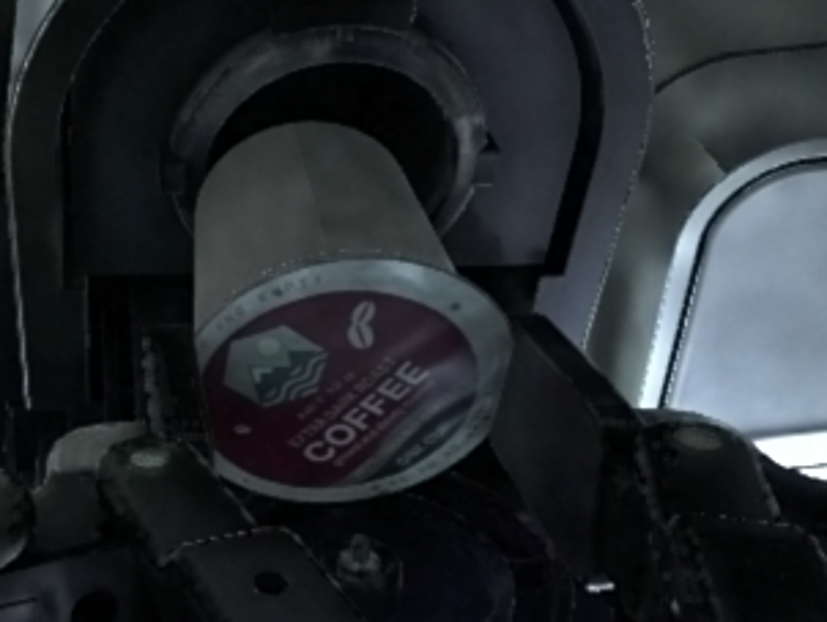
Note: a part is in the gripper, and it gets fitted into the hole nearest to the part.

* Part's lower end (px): (300, 209)
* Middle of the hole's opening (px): (330, 175)
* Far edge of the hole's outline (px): (357, 269)
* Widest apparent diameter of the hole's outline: 259 px
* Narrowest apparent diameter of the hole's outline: 206 px
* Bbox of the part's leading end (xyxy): [194, 119, 406, 289]
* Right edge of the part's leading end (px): (404, 179)
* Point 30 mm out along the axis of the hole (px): (364, 279)
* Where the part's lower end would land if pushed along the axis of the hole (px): (293, 185)
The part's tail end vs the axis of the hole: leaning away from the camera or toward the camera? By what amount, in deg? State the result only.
Away, 1°
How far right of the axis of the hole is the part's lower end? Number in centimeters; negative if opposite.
-0.68
